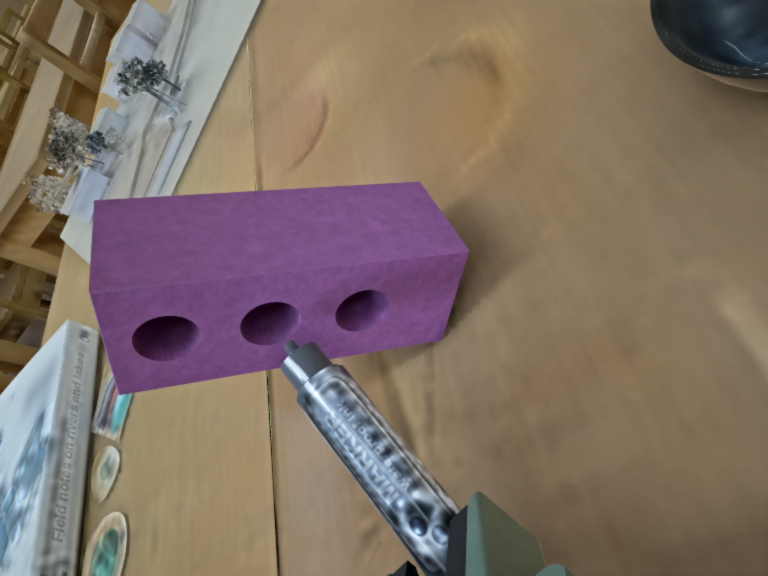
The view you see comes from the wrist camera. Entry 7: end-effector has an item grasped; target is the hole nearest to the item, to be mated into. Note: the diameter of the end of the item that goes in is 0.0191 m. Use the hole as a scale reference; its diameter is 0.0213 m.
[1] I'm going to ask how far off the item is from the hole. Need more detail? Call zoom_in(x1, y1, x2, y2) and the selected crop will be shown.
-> zoom_in(170, 260, 430, 520)
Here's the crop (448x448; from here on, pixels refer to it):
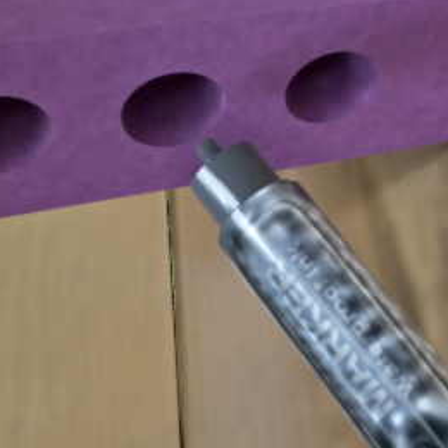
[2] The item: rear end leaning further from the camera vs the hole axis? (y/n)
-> Yes
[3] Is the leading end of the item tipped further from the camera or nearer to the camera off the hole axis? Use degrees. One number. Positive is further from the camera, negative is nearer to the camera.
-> -16
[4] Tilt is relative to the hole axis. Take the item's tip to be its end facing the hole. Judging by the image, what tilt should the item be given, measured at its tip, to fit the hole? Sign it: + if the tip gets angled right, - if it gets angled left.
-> 20°
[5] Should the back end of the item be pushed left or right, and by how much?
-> Left, 20°
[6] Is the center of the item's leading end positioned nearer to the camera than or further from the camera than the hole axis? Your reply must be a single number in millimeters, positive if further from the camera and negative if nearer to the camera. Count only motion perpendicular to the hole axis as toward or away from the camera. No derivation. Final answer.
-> 0
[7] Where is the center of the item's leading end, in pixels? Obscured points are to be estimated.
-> [200, 140]
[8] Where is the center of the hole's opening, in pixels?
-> [174, 110]
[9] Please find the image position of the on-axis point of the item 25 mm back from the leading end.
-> [276, 237]
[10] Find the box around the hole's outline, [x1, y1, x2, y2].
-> [120, 72, 225, 146]
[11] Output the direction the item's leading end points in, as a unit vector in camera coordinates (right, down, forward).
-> [-0.63, -0.69, 0.36]
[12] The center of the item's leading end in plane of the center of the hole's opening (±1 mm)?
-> No
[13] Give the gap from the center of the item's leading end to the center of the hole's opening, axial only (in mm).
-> 10 mm
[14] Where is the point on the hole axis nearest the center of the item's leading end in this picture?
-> [183, 147]
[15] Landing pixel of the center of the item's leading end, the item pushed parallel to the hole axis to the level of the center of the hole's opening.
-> [190, 104]
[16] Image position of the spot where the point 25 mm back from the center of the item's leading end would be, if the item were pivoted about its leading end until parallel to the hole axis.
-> [230, 241]
